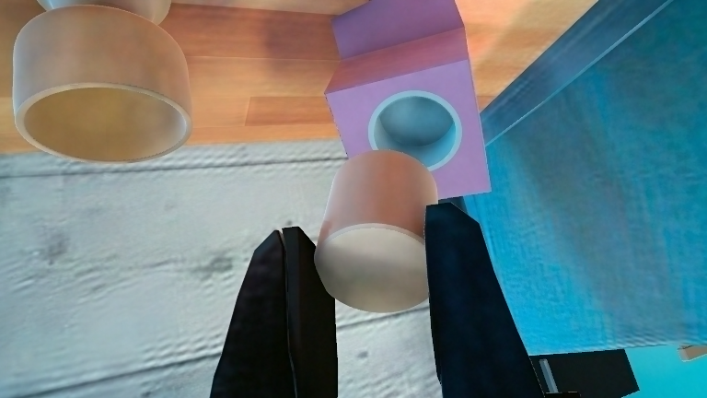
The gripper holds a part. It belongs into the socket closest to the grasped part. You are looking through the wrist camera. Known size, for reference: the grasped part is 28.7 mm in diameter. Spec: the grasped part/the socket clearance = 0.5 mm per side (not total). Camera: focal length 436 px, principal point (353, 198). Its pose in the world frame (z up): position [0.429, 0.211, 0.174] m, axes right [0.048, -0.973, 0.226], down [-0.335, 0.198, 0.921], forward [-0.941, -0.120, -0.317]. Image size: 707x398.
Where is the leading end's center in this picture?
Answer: (383, 194)
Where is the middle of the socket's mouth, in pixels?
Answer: (414, 134)
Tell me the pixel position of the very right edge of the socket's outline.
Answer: (455, 139)
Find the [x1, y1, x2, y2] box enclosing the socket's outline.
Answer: [373, 96, 456, 168]
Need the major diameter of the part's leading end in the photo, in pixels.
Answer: 106
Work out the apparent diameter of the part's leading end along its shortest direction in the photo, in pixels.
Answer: 84
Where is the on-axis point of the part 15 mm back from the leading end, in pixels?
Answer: (380, 231)
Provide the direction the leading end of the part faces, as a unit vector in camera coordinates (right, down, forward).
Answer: [0.11, -0.61, 0.79]
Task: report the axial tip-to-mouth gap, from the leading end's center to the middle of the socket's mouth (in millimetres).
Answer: 46.8
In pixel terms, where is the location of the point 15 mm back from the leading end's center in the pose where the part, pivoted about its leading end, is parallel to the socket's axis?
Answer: (377, 231)
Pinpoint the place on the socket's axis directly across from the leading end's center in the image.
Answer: (405, 215)
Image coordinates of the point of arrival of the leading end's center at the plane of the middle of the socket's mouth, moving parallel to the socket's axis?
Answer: (397, 117)
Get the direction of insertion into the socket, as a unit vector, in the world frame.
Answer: [-0.53, -0.37, -0.76]
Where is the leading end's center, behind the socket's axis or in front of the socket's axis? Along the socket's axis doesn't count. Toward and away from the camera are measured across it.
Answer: in front
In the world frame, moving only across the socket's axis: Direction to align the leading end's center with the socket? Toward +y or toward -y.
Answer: -y
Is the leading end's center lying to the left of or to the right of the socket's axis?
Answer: left
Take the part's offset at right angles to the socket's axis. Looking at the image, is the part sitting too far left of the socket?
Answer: Yes
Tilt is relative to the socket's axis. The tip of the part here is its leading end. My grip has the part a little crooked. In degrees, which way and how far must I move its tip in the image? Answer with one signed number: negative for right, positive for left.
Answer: -3°
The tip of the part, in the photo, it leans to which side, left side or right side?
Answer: left
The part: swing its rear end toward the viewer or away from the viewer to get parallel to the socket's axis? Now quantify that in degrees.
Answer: 0 deg
